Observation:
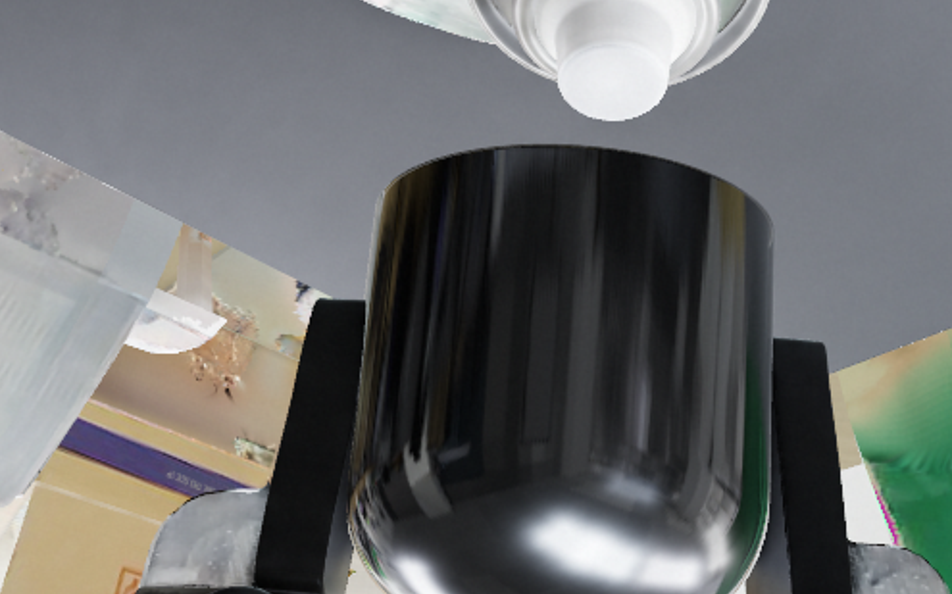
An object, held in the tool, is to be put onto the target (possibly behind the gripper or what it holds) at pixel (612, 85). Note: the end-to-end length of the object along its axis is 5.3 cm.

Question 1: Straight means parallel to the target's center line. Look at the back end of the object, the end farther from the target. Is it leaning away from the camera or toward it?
Away
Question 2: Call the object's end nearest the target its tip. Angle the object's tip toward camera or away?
away
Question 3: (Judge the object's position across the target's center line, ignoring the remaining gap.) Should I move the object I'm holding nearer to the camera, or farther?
I should move it farther.
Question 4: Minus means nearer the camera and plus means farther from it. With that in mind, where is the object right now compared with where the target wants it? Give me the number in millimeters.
-0.8 mm
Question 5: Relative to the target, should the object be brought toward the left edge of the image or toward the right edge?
It should be brought toward the right edge.
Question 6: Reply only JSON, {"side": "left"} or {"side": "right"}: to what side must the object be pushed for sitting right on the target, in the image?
{"side": "right"}
